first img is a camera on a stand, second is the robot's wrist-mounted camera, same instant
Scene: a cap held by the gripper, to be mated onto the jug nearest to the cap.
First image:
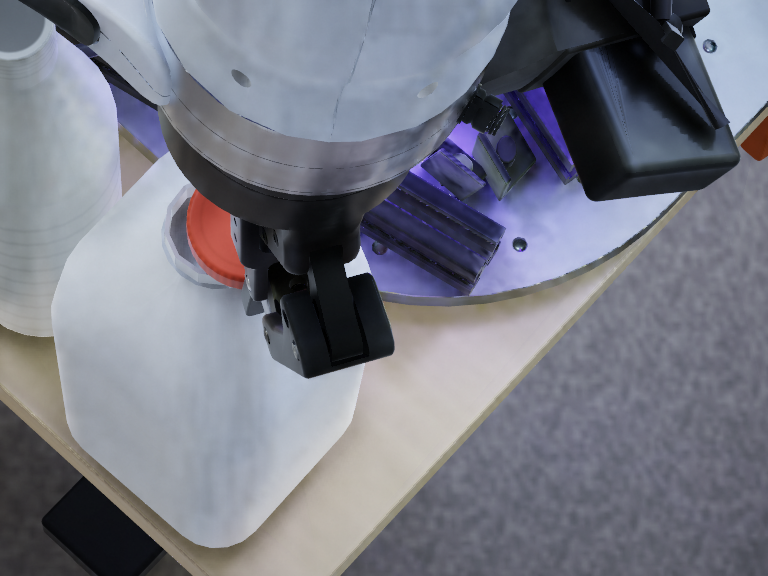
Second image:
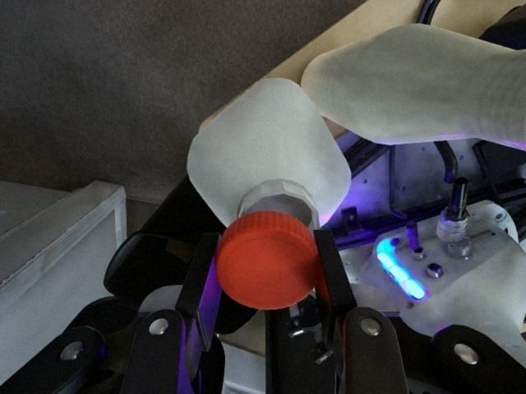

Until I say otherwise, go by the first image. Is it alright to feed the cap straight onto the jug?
No. Tilt the cap's tail end 3° further from the camera, pivoting on its leading end. Move the cap 0.0101 m to the left and 0.0023 m further from the camera. Then push it straight on.
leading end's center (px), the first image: [249, 230]
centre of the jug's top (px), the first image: [218, 225]
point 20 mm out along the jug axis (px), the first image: [219, 204]
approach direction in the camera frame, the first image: [-0.07, 0.30, 0.95]
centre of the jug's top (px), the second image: [279, 228]
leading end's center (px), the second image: [267, 251]
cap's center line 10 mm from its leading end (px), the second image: [267, 267]
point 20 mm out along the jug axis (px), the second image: [284, 260]
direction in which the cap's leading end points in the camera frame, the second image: [0.03, -0.41, 0.91]
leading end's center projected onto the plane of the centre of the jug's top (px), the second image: [267, 246]
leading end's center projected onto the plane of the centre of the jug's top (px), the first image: [249, 233]
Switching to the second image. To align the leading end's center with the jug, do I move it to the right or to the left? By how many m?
right, 0.0059 m
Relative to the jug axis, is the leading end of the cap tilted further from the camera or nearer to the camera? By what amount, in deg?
further, 1°
